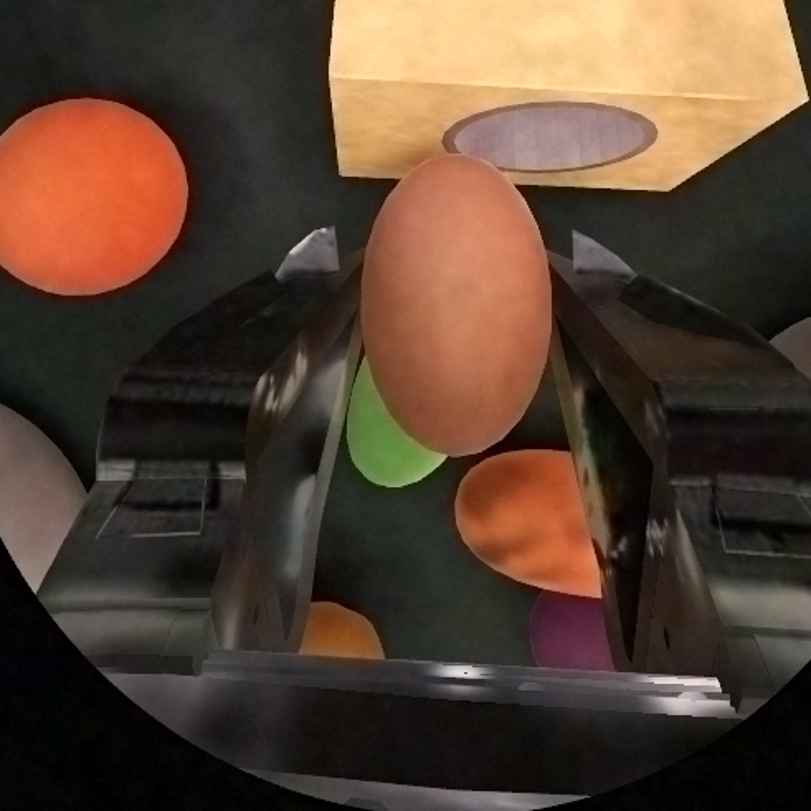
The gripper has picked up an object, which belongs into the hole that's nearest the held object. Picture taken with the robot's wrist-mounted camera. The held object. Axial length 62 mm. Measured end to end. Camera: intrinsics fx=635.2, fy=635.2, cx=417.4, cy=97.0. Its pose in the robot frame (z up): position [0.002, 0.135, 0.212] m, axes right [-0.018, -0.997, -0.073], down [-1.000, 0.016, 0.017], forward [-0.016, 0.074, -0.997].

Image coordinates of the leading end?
(455, 158)

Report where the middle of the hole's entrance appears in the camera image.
(547, 142)

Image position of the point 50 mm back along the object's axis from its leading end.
(456, 387)

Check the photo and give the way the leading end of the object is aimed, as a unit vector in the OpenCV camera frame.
[0.03, -0.86, 0.52]

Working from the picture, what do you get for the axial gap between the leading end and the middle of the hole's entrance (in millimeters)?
4 mm

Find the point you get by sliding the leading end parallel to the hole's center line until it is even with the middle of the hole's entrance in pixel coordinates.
(455, 143)

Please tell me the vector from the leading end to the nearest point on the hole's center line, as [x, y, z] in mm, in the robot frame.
[0.1, -21.7, 0.5]

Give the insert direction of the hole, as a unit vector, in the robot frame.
[0.90, -0.01, -0.44]

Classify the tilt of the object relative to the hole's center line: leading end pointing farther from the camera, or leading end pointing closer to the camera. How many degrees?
Farther, 6.3°
